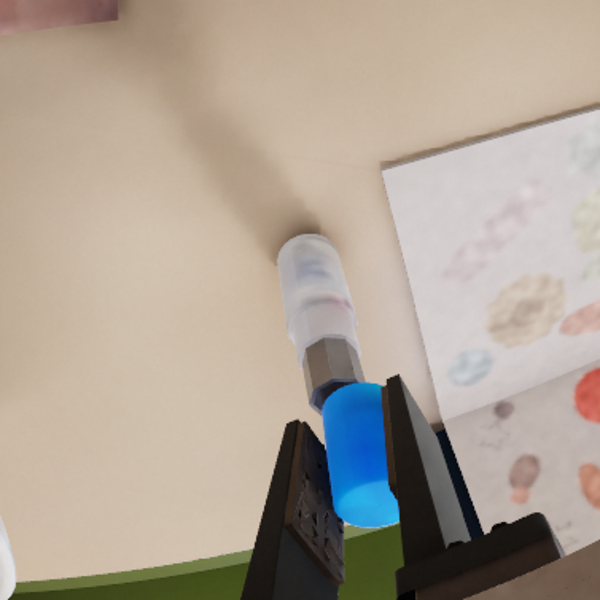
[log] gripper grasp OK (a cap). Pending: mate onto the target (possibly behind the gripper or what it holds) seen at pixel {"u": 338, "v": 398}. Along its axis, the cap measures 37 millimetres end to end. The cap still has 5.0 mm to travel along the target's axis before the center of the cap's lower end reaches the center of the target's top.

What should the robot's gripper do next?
Swing the cap's rear end 3 deg right and 3 deg to the far side, pivoting on its leading end. Shift the cap 6 mm left and 2 mm to the near side. Then guide it straight on.
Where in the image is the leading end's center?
[360, 409]
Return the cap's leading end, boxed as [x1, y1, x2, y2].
[321, 381, 398, 435]
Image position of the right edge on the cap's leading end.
[398, 401]
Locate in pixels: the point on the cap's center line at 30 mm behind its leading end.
[375, 485]
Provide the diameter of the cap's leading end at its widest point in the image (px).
78 px
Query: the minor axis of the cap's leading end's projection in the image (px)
52 px
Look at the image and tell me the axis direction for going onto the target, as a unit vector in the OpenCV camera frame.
[-0.22, -0.45, 0.87]
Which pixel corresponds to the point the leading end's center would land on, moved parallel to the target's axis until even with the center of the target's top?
[357, 398]
